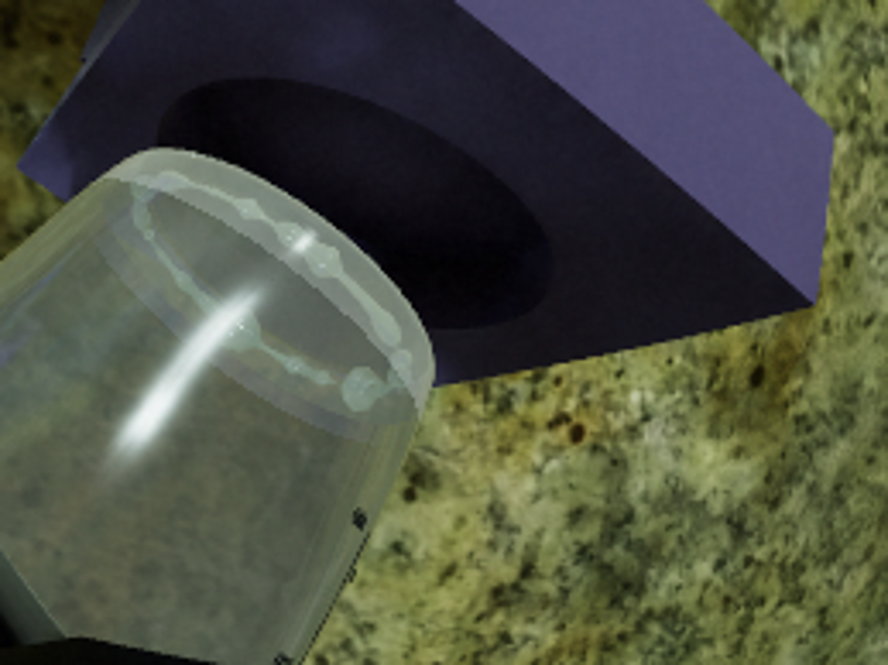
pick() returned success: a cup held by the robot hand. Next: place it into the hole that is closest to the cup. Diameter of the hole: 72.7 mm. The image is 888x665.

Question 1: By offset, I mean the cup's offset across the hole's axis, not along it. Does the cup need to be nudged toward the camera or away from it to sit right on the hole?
Toward it
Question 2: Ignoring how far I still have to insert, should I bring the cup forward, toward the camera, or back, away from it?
I should bring it forward.
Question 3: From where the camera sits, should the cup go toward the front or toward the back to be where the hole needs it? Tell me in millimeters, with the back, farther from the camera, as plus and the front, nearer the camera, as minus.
-11 mm
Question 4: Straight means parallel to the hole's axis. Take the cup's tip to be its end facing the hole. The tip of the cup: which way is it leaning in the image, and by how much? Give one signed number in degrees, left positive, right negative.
-11°
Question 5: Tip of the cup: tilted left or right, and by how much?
Right by 11°
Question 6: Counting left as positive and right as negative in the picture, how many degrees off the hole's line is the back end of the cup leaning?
11°
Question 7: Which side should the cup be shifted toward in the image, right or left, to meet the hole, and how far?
Right, 7 mm
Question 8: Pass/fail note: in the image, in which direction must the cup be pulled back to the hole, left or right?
Right
